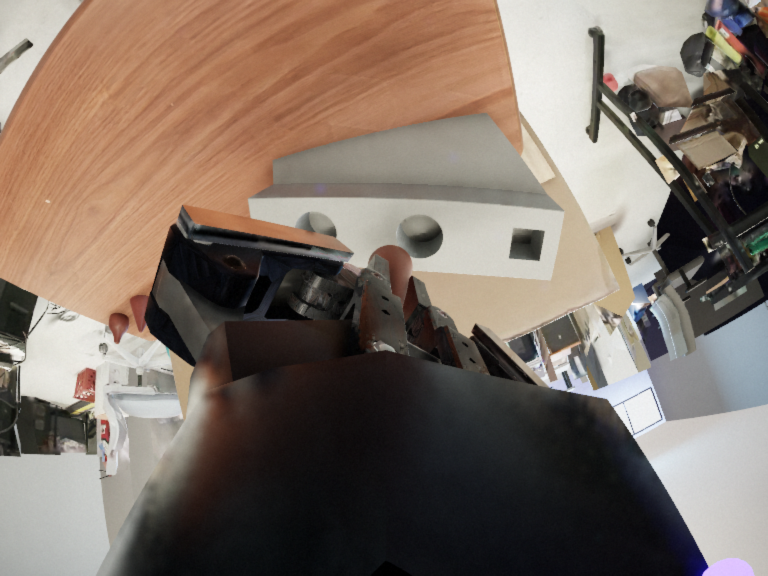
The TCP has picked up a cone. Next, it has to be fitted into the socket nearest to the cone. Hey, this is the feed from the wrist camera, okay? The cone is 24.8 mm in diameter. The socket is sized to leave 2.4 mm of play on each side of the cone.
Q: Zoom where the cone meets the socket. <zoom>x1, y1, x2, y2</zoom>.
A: <zoom>290, 170, 480, 360</zoom>
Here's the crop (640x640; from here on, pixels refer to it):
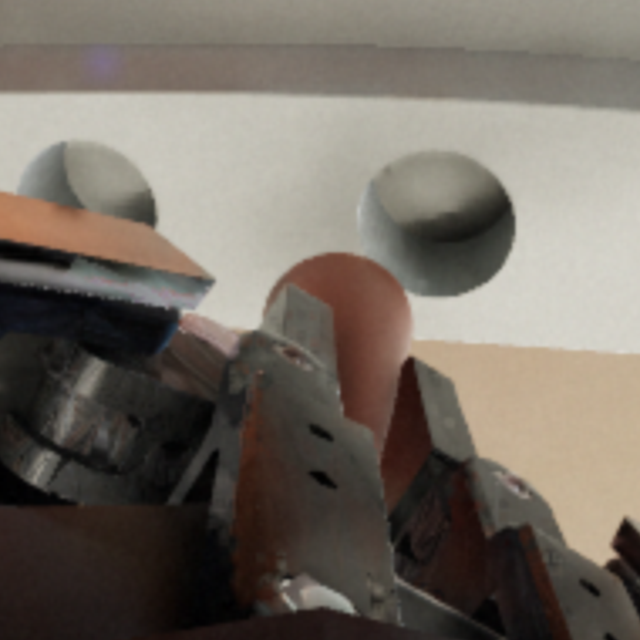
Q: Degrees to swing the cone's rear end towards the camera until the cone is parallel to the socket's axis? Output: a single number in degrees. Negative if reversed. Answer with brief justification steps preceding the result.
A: If it were straight, the cone would be seen about 28° from end-on
It's seen about 15° from end-on
Its rear end leans 28 - 15 = 13° nearer to the camera, so its leading end points further from the camera
So: -13
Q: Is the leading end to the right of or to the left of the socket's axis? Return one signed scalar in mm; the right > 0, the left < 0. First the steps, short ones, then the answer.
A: Leading end at (337, 326), socket at (436, 225)
Gap along the axis ≈ 33.9 mm
Pushed straight in, it lands at (363, 247)
Its miss has a component of 65.0 px to the left
Scale that way ≈ 5.35 px/mm
Offset = 65.0 / 5.35 = 12.1 mm
So: -12.1
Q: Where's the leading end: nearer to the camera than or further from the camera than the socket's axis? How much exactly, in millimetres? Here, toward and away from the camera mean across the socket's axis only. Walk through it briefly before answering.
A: Leading end at (337, 326), socket at (436, 225)
Gap along the axis ≈ 33.9 mm
Pushed straight in, it lands at (363, 247)
Its miss has a component of 39.3 px further from the camera
Scale that way ≈ 4.92 px/mm
Offset = 39.3 / 4.92 = 8.0 mm
So: Further, 8.0 mm
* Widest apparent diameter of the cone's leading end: 152 px
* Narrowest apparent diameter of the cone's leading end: 145 px
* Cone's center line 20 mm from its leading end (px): (340, 361)
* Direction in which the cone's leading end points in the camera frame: [0.00, -0.32, 0.95]
